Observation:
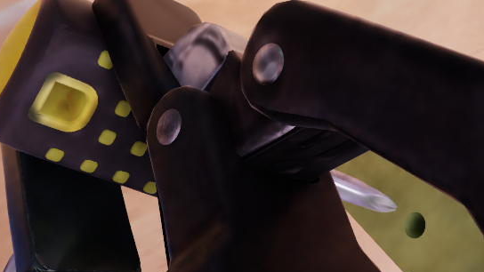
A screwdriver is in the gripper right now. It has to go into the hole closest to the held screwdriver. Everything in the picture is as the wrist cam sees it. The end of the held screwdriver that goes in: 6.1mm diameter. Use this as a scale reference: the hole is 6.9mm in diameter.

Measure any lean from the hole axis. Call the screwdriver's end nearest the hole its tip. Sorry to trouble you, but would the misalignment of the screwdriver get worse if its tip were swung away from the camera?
No

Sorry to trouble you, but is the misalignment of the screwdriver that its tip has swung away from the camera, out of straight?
No

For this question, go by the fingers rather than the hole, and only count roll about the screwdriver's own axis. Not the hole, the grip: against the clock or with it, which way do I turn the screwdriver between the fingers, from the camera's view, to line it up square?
with

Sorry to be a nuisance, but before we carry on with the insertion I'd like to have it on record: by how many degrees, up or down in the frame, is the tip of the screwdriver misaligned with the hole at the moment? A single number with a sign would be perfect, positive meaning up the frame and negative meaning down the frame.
-5°

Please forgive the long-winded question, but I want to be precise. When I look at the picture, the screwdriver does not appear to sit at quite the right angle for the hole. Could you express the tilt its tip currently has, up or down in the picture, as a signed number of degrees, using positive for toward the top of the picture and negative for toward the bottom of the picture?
-5°

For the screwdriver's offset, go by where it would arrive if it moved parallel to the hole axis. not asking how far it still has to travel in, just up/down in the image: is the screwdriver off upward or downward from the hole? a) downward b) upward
b

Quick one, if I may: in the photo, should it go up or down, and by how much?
Down, 3.0 mm

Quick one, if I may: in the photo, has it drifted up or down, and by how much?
Up, 3.0 mm
